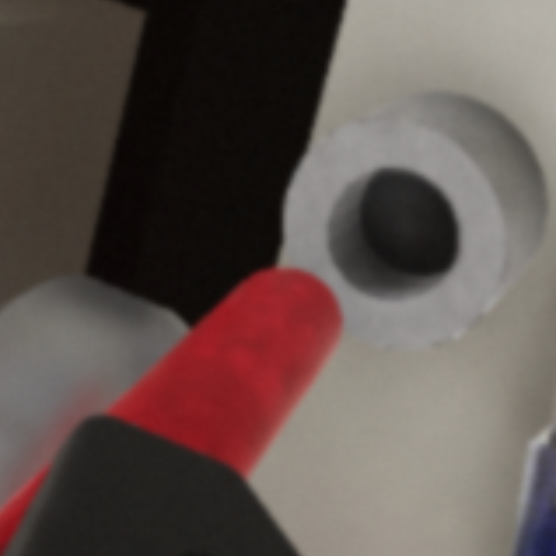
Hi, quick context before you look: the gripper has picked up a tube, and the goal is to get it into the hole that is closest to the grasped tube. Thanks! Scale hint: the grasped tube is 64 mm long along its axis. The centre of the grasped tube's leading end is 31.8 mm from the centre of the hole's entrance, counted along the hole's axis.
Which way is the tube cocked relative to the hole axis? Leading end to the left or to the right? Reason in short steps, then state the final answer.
Leading end at (285, 321)
20 mm back along its center line: (218, 398)
If it were straight, that would be at (201, 383)
The difference has a component of 16.3 px to the right
At about 9.46 px/mm, that's 16.3 / 9.46 = 1.7 mm
Its rear end leans asin(1.7 / 20) = 5° that way, so its leading end points to the left
=> Left
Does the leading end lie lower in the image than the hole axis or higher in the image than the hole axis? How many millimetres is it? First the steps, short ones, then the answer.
Leading end at (285, 321), hole at (391, 235)
Gap along the axis ≈ 31.8 mm
Pushed straight in, it lands at (384, 247)
Its miss has a component of 12.7 px toward the bottom of the picture
Scale that way ≈ 7.55 px/mm
Offset = 12.7 / 7.55 = 1.7 mm
=> Lower, 1.7 mm
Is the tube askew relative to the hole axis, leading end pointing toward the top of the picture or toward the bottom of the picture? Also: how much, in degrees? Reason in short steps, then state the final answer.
Leading end at (285, 321)
20 mm back along its center line: (218, 398)
If it were straight, that would be at (201, 383)
The difference has a component of 13.6 px toward the bottom of the picture
At about 9.89 px/mm, that's 13.6 / 9.89 = 1.4 mm
Its rear end leans asin(1.4 / 20) = 4° that way, so its leading end points toward the top of the picture
=> Up, 4°
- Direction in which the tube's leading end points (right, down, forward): [0.25, -0.24, 0.94]
